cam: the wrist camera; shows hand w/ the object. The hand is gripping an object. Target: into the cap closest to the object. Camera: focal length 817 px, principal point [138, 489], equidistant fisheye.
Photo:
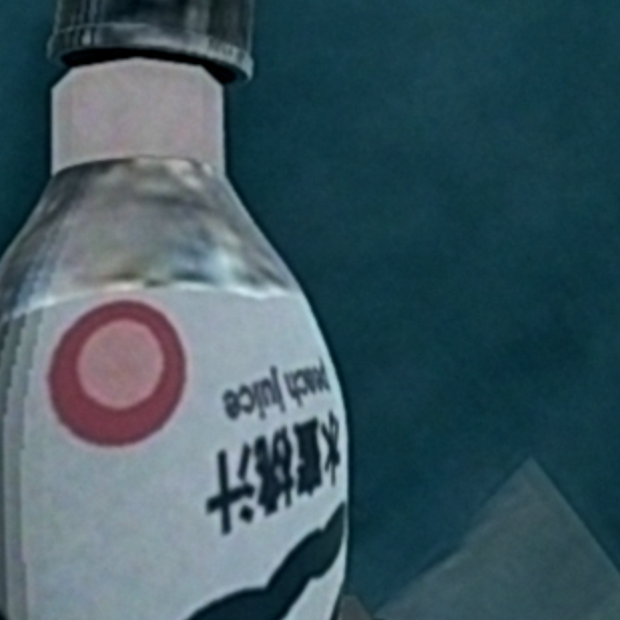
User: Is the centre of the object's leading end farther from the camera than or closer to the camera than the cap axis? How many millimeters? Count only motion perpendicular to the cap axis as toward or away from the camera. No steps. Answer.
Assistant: 1.5 mm farther
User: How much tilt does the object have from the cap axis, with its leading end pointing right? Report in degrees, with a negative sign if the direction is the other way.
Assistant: -6.8
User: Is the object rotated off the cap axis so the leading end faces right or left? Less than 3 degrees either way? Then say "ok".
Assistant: Left
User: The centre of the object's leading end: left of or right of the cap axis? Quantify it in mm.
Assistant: 1.6 mm left
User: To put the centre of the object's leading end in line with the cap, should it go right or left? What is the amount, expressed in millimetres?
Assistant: 1.6 mm right
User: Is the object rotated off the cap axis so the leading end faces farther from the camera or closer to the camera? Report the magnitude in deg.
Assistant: 7.6 degrees farther
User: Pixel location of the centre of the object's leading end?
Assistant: [137, 86]
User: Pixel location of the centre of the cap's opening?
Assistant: [149, 67]
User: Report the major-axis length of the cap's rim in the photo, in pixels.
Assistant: 179
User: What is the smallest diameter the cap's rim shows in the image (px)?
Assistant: 35
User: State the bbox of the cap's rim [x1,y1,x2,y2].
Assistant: [60, 46, 237, 86]
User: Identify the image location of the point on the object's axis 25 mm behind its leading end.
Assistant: [139, 230]
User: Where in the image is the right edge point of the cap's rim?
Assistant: [238, 78]
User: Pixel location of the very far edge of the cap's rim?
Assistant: [146, 83]
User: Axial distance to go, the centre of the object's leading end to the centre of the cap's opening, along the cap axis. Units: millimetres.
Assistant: 3.1 mm
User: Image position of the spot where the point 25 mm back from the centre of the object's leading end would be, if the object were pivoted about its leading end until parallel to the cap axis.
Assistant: [121, 230]
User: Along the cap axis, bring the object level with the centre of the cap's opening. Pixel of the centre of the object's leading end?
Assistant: [139, 68]
